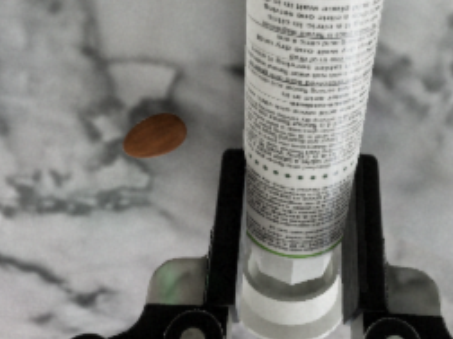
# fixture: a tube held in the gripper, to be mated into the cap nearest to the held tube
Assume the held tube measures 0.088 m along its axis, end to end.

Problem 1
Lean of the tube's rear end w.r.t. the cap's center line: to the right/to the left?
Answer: right
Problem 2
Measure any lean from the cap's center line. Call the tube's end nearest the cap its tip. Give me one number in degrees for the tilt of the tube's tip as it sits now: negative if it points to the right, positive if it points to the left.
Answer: +2°
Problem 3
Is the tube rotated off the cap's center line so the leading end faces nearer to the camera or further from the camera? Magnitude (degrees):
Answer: further, 6°
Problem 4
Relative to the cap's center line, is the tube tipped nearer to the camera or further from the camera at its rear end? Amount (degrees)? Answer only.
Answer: nearer, 6°
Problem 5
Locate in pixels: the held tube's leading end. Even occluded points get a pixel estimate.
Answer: [291, 250]
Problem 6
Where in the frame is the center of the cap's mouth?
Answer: [290, 264]
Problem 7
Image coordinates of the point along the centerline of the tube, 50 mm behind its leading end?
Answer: [305, 103]
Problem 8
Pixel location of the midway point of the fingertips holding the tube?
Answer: [298, 164]
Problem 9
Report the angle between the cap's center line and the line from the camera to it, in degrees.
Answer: 47°
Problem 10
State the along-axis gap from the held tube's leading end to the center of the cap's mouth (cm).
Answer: 0.72 cm
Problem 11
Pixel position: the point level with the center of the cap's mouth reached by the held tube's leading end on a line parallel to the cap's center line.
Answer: [291, 269]
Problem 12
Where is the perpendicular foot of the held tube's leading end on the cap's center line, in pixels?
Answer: [291, 245]
